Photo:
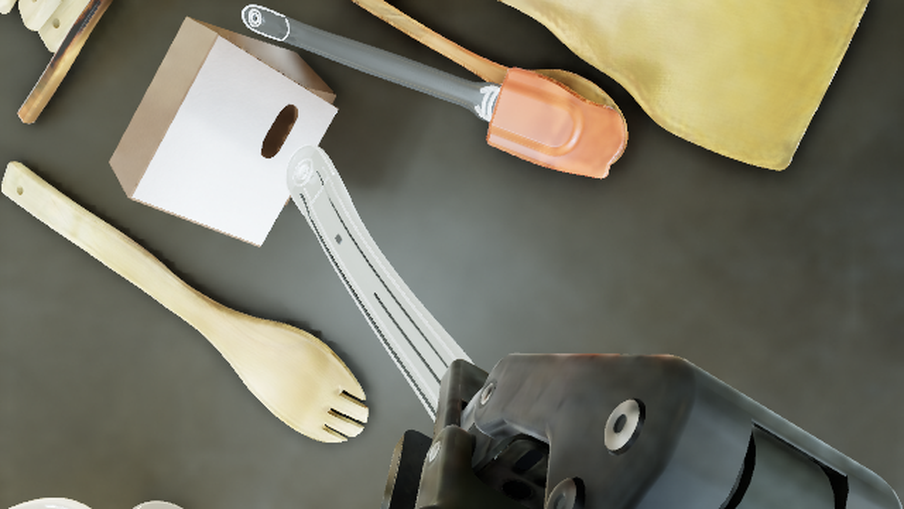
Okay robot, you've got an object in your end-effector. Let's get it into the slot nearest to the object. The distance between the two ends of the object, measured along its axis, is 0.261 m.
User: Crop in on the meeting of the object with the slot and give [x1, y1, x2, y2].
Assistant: [170, 50, 400, 280]
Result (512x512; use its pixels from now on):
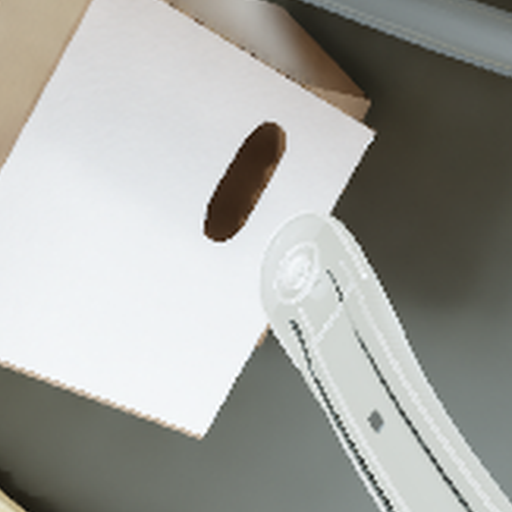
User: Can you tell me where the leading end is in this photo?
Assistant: x=280, y=236
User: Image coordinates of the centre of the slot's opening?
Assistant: x=244, y=182
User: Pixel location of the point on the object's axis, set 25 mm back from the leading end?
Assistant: x=324, y=303
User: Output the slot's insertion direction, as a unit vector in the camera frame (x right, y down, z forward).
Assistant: [-0.57, -0.42, 0.71]
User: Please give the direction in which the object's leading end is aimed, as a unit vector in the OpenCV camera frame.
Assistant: [-0.48, -0.59, 0.65]
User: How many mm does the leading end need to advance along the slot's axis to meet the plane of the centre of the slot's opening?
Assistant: 6 mm
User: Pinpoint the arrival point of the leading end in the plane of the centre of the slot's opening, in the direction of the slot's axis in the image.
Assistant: x=268, y=226
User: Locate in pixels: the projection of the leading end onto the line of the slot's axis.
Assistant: x=256, y=191
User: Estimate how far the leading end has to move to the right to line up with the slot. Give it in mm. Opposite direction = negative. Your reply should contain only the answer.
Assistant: -4
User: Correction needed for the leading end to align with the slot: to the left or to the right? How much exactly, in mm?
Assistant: left, 4 mm
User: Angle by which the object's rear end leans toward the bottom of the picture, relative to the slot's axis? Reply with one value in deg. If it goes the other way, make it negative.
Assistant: 10
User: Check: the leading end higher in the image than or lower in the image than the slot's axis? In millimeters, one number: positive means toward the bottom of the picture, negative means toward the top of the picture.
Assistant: 10
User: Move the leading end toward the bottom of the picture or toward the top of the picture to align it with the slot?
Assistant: up
